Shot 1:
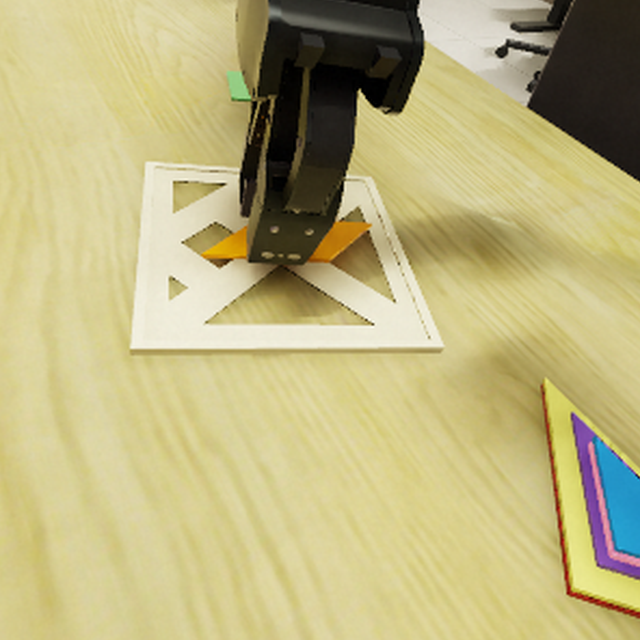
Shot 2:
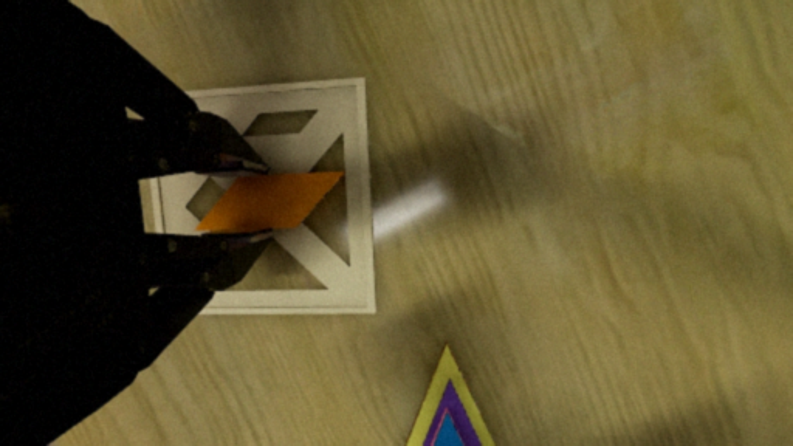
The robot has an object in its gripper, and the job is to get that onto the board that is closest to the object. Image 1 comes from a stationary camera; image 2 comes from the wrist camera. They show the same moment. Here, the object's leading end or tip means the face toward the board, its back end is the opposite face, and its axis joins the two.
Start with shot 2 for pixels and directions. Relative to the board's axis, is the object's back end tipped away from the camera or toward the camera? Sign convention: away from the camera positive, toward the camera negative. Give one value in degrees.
0
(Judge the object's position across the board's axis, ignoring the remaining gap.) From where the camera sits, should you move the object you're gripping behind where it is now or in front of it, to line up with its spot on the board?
Behind
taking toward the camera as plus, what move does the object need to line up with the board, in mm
-8 mm
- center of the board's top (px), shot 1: x=277, y=246
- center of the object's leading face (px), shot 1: x=292, y=240
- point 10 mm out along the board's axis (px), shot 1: x=280, y=230
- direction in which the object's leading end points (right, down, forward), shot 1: [-0.19, 0.78, 0.59]
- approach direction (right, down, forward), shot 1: [-0.19, 0.79, 0.58]
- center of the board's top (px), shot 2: x=259, y=203
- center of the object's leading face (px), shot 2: x=269, y=201
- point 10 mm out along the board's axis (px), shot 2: x=249, y=204
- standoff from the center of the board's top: 3 mm
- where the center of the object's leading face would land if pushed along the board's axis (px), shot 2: x=271, y=201
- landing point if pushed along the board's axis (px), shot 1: x=291, y=245
